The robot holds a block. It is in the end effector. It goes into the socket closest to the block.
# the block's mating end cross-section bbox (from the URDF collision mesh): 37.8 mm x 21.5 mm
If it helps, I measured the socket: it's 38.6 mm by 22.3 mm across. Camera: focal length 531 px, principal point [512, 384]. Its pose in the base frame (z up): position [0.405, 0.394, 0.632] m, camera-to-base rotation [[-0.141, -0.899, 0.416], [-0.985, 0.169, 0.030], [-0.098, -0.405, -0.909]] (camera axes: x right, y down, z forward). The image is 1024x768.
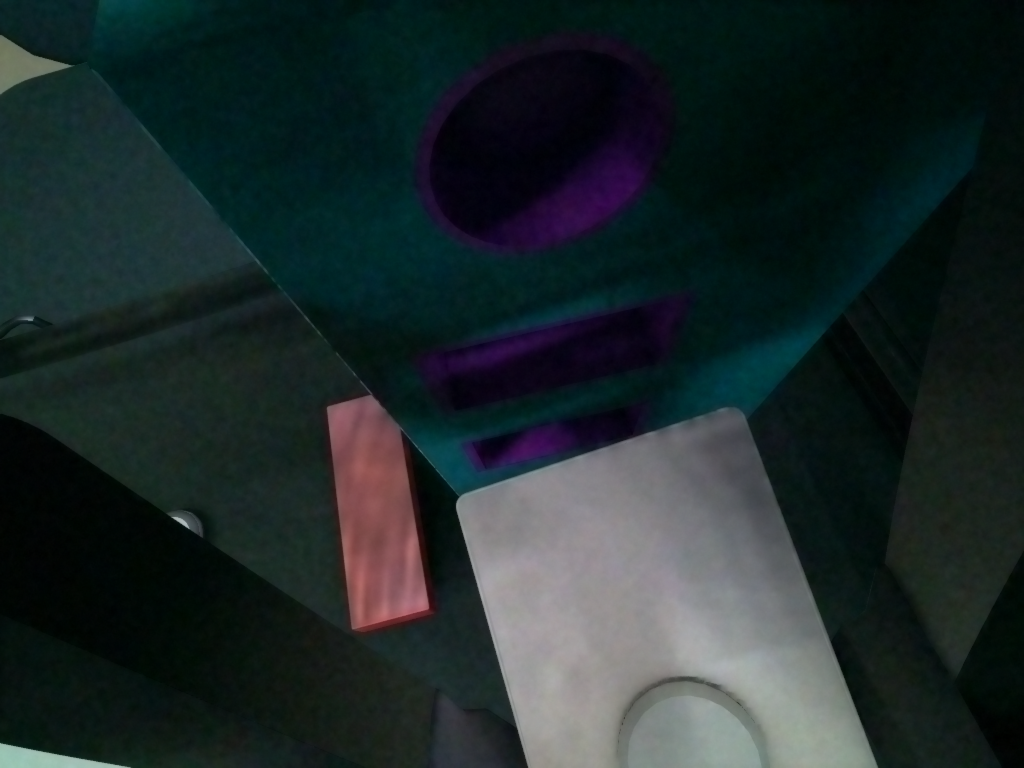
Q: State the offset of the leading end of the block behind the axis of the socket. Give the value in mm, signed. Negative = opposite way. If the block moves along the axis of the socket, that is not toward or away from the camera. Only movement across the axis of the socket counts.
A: -4.1
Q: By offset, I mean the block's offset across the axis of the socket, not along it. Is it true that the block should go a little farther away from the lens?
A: Yes
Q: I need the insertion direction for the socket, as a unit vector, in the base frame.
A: [1.00, 0.07, 0.00]
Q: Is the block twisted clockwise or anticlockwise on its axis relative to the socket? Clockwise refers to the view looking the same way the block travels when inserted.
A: anticlockwise
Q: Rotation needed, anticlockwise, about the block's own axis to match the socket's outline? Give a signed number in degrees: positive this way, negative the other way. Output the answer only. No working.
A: -8
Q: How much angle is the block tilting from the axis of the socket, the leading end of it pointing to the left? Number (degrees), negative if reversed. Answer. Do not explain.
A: +1
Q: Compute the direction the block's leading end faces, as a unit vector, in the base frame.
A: [0.97, 0.11, 0.22]
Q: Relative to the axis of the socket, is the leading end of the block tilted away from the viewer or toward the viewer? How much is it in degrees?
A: toward, 13°
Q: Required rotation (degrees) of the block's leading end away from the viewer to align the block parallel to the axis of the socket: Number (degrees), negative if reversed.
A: +13
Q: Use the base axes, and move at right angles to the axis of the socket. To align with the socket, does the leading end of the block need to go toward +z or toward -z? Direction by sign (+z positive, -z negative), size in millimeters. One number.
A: -4.3
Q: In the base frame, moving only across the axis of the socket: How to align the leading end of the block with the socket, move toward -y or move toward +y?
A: +y
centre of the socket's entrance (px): [554, 360]
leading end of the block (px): [595, 449]
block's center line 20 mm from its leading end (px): [639, 589]
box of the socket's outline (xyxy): [425, 297, 681, 411]
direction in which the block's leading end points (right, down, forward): [-0.27, -0.94, 0.21]
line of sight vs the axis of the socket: 64°
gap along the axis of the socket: 17.5 mm
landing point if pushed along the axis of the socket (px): [565, 346]
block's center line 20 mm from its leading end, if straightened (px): [637, 594]
